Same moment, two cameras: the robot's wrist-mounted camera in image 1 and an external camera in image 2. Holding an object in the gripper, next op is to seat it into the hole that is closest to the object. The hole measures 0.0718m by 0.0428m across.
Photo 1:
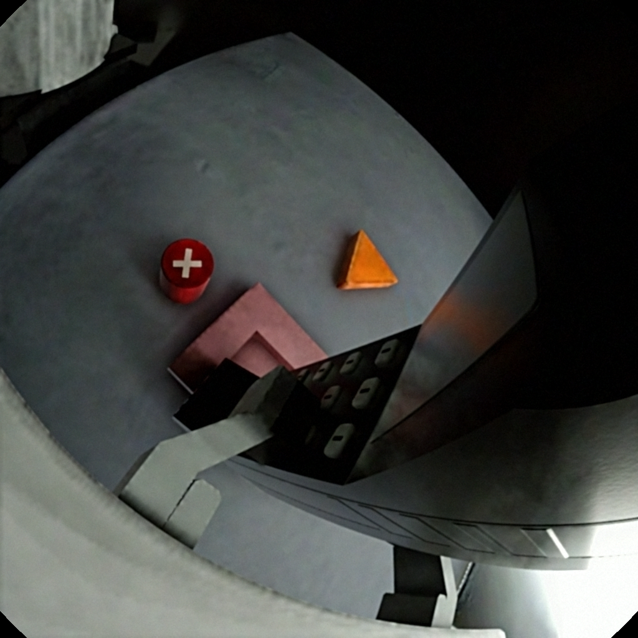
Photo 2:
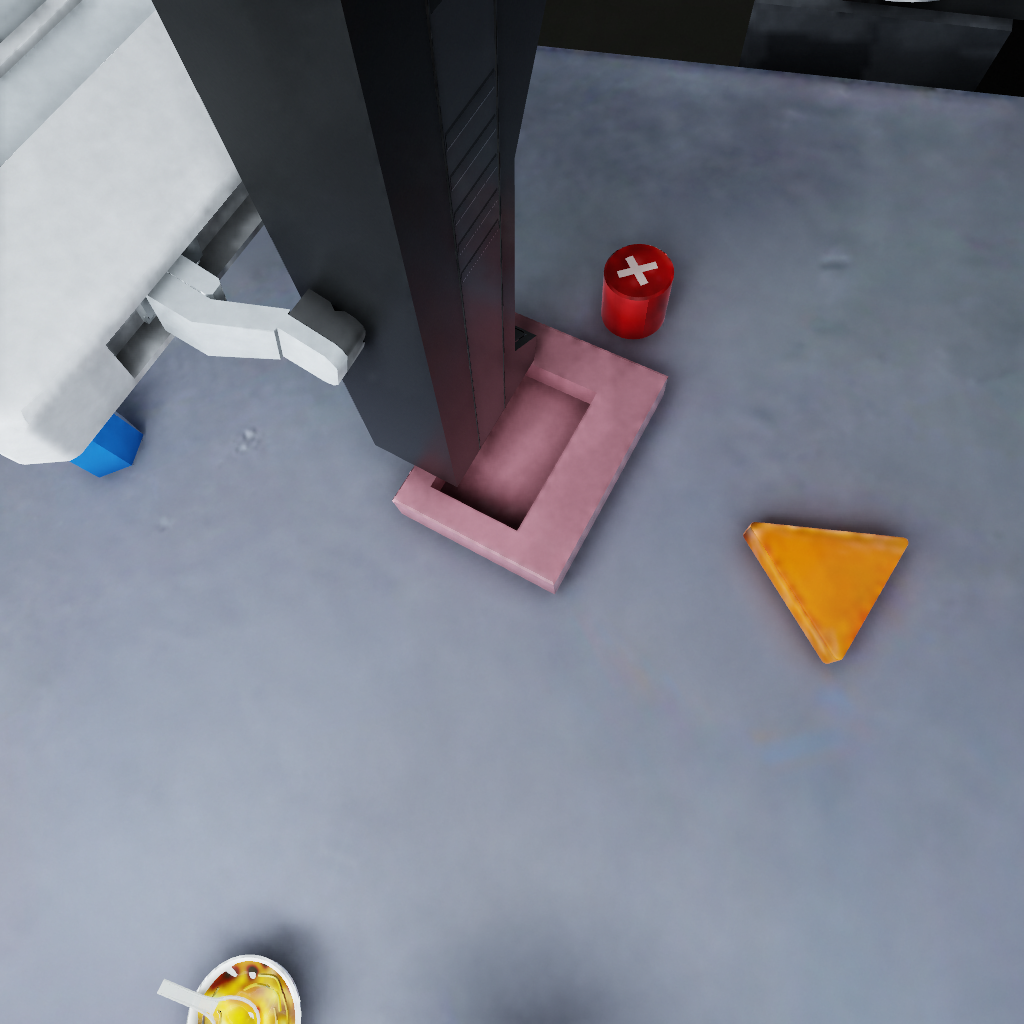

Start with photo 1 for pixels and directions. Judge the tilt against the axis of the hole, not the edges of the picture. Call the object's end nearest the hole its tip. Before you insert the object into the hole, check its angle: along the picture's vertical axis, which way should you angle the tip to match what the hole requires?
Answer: Up

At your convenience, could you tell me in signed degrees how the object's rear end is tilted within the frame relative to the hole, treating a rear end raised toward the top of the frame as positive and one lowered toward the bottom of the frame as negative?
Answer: +5°

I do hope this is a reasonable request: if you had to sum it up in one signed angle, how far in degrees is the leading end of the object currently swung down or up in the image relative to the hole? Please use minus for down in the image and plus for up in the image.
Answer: -5°

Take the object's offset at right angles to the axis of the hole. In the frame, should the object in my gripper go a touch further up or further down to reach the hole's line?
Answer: up

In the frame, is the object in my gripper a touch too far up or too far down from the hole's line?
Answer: down

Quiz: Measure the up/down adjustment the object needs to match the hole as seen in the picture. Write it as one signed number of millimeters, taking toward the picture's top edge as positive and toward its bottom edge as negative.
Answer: +24.3 mm

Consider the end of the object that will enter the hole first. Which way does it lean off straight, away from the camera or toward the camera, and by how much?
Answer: Toward the camera, 2°

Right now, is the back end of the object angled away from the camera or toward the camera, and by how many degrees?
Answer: Away from the camera, 2 degrees

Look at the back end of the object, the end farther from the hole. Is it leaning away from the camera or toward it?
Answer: Away

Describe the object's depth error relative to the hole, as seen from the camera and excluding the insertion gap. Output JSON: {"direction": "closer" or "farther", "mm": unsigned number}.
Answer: {"direction": "closer", "mm": 19.3}
